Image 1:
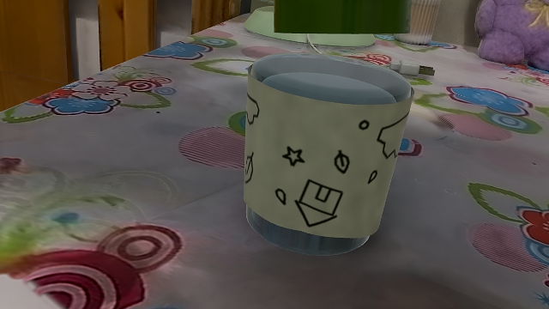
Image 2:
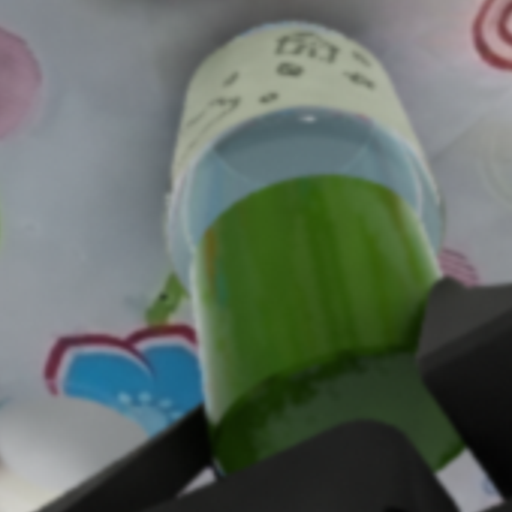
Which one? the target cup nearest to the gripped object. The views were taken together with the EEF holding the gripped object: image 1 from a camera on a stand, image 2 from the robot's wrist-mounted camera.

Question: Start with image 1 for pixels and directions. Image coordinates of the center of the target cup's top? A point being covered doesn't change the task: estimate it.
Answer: (331, 69)

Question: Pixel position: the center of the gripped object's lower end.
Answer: (340, 32)

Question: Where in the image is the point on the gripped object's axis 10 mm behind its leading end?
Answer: (341, 5)

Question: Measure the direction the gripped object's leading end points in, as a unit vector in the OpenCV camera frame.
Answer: [0.00, 0.97, 0.26]

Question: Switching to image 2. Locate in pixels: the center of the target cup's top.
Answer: (306, 242)

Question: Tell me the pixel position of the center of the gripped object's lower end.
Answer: (310, 268)

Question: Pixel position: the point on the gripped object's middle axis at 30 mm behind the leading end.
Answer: (337, 375)

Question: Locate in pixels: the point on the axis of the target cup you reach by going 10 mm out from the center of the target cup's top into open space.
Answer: (310, 266)

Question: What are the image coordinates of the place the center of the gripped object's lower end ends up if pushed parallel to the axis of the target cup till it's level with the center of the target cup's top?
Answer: (305, 228)

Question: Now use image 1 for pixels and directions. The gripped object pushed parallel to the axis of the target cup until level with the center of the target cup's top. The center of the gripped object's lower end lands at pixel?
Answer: (334, 72)

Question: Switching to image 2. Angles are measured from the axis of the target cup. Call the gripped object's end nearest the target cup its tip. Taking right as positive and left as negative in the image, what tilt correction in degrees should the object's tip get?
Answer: 4.3°

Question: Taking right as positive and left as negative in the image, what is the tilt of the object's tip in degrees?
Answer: -4.3°

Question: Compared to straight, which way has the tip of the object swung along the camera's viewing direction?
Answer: Toward the camera

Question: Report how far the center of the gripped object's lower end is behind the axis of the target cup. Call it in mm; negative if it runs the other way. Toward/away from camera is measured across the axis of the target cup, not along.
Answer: -3.7
